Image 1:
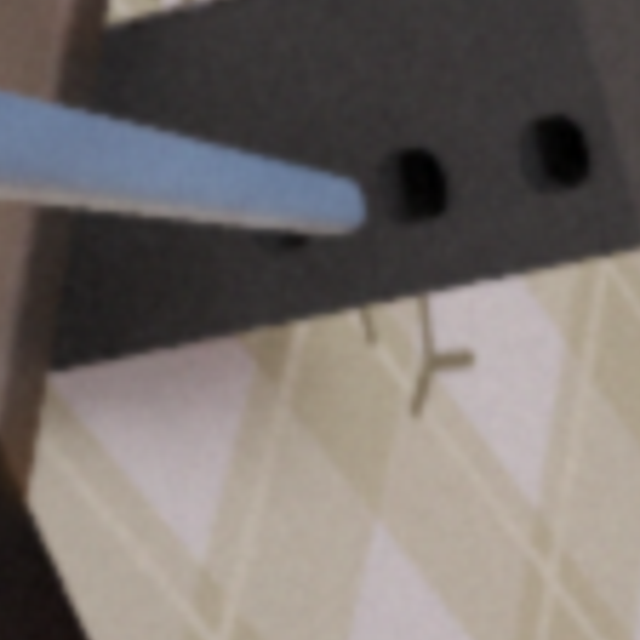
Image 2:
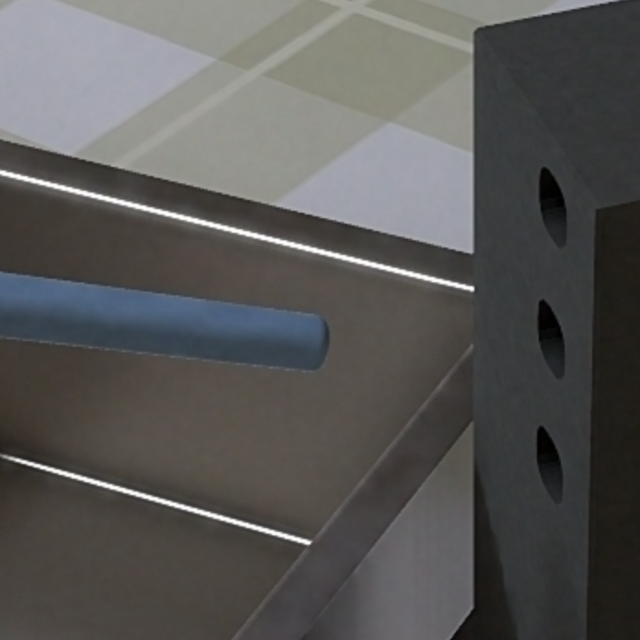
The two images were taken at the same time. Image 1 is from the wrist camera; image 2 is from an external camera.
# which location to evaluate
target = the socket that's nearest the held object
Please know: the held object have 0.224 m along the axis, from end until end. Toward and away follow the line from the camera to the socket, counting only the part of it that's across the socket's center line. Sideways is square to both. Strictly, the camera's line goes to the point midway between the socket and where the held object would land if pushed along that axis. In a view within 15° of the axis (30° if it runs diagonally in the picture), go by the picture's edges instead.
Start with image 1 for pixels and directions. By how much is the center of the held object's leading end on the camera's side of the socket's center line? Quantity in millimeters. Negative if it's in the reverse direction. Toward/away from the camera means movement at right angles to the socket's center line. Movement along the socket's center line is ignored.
4
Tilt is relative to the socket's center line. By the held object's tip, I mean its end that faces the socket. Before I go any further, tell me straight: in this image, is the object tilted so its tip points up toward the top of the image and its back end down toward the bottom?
No
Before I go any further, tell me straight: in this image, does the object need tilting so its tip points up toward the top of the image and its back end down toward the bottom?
Yes
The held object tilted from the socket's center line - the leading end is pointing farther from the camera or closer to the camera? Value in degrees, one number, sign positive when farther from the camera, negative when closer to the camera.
16
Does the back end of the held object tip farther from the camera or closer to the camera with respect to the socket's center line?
closer
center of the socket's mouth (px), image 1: [411, 186]
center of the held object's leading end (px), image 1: [340, 207]
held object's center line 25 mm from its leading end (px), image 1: [263, 193]
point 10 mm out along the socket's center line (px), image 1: [367, 208]
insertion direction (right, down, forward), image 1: [0.46, -0.10, 0.88]
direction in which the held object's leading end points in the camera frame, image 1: [0.29, 0.16, 0.94]
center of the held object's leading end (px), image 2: [326, 345]
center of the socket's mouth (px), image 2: [551, 339]
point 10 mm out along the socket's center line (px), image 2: [450, 361]
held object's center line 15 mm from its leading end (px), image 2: [168, 325]
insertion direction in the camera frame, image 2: [0.96, -0.19, 0.22]
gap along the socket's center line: 22 mm
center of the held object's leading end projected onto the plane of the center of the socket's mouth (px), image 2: [544, 299]
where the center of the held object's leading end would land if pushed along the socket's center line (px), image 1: [437, 159]
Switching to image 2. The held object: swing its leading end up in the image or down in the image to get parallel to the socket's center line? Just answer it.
up
